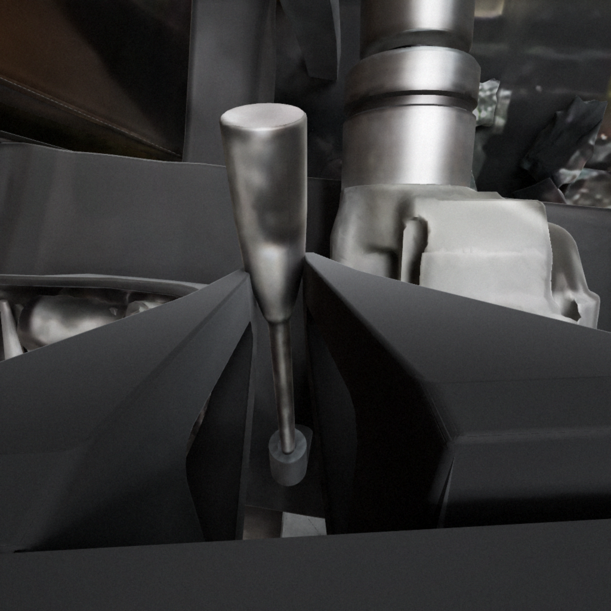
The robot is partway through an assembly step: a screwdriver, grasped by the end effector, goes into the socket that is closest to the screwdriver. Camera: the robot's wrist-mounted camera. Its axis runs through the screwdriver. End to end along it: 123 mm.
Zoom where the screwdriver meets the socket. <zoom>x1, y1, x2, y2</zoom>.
<zoom>230, 390, 330, 490</zoom>
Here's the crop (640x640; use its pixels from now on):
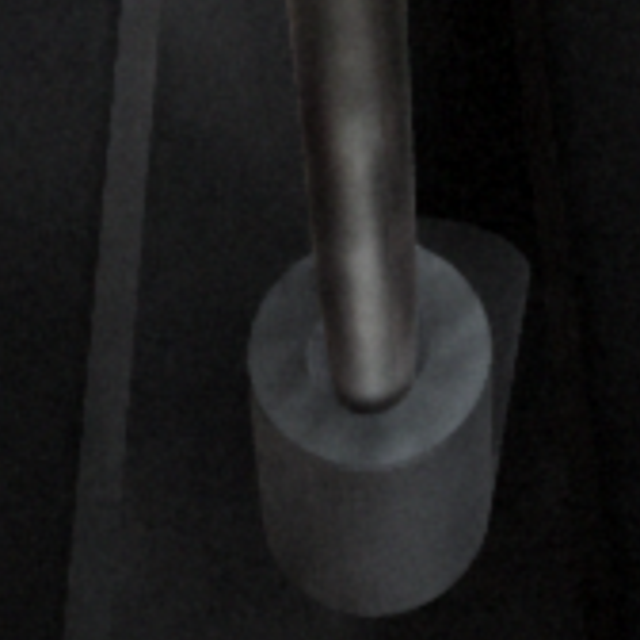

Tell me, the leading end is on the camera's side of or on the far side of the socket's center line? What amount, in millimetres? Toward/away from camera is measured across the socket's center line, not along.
Camera's side, 3 mm

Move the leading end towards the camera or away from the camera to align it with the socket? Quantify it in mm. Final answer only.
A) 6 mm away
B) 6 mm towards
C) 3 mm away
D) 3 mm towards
C

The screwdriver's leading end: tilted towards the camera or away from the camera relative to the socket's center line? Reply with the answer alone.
Away

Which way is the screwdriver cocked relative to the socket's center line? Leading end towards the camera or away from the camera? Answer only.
Away

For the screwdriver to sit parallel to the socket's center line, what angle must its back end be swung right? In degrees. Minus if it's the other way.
+1

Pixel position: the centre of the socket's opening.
[369, 347]

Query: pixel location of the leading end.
[375, 382]

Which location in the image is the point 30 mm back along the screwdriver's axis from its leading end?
[358, 120]

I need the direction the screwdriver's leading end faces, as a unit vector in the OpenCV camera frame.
[0.00, 0.71, 0.70]

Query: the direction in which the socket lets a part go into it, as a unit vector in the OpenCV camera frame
[-0.01, 0.74, 0.67]

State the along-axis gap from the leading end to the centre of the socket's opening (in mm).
1 mm

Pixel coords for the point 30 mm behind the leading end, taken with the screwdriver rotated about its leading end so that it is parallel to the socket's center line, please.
[363, 96]

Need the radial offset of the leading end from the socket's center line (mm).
3 mm

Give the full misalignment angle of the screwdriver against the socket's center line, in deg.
3 degrees
